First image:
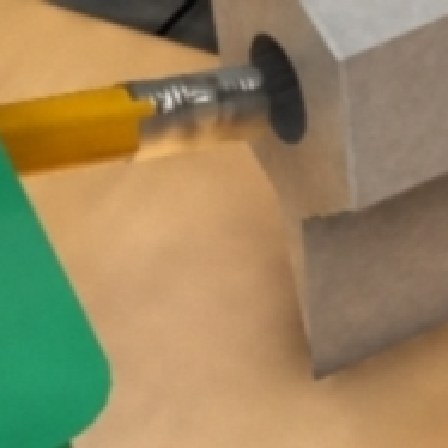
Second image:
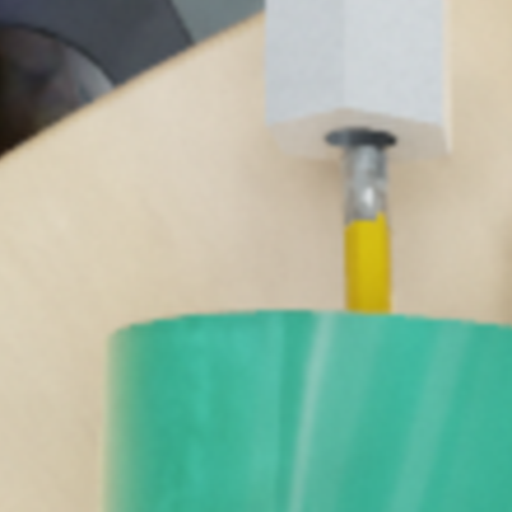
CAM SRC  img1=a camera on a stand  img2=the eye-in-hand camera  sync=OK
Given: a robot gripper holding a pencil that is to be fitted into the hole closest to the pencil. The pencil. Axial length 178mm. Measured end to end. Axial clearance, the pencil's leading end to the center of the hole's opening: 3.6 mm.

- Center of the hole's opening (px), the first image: (276, 89)
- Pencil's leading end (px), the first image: (249, 103)
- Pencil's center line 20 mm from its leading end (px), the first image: (79, 132)
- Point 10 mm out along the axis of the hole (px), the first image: (191, 125)
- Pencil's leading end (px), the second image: (364, 158)
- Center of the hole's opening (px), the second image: (360, 139)
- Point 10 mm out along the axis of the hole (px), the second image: (359, 193)
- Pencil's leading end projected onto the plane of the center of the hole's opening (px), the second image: (364, 138)
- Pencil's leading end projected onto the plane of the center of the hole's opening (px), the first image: (280, 89)
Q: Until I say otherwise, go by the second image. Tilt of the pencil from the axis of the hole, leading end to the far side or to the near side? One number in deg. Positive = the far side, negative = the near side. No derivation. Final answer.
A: +17
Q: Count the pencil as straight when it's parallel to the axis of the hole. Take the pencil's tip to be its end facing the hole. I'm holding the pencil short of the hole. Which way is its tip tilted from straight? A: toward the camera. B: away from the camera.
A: B
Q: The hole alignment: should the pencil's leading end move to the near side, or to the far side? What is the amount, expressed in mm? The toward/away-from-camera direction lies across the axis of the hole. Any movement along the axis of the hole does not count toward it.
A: Far side, 0.4 mm
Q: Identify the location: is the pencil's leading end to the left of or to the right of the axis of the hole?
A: Right
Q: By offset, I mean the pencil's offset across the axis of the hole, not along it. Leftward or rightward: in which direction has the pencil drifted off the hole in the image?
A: Rightward
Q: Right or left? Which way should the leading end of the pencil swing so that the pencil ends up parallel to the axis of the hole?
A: Right
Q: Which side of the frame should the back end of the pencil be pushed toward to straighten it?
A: Left
